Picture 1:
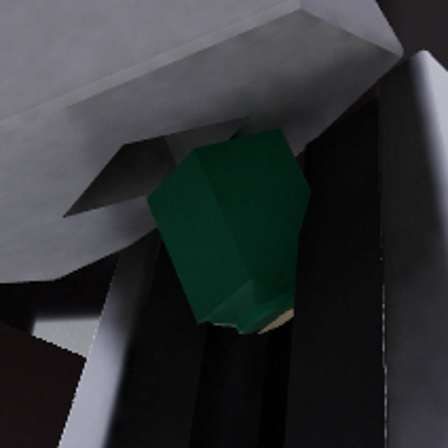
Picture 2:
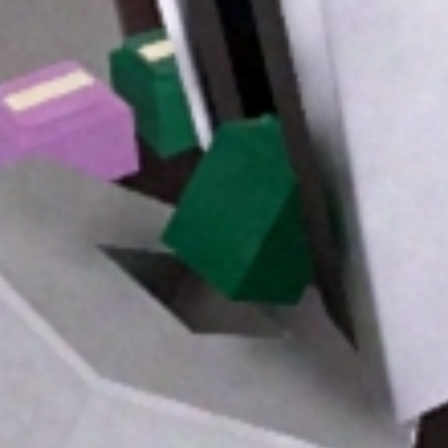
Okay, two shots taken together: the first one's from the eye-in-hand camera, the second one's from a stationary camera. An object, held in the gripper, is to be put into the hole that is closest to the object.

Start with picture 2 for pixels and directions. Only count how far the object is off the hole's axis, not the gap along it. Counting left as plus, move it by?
1.5 mm
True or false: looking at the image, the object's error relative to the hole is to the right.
True
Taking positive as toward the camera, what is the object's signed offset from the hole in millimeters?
-3.7 mm
